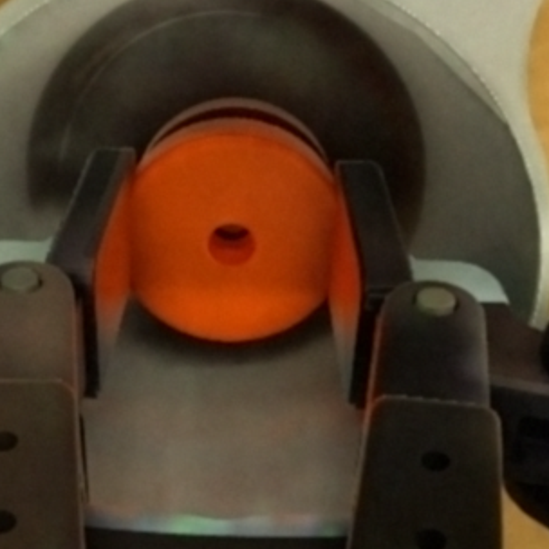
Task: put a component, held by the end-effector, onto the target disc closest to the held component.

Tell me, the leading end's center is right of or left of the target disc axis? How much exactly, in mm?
left, 0.4 mm
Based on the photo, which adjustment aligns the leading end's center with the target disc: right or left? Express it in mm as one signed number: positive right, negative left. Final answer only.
0.4
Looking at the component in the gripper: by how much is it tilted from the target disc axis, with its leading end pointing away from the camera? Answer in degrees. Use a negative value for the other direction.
-5
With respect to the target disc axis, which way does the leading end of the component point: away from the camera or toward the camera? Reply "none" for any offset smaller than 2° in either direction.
toward
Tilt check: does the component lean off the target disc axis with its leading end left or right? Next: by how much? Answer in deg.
0°
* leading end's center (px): (231, 220)
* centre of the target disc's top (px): (233, 210)
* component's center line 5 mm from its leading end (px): (231, 232)
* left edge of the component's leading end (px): (122, 217)
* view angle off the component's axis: 23°
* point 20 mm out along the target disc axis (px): (233, 249)
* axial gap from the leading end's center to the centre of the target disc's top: 5.7 mm
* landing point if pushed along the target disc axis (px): (231, 210)
